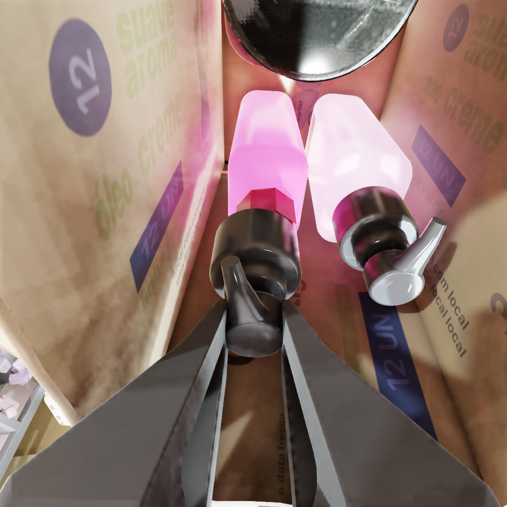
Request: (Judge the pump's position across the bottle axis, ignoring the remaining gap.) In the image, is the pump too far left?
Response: Yes
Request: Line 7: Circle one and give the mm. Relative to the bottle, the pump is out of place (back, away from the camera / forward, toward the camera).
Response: Forward, toward the camera, 3.7 mm
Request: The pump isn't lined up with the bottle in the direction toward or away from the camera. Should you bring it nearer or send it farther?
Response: Farther
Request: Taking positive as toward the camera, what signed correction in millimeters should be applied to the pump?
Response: -3.7 mm
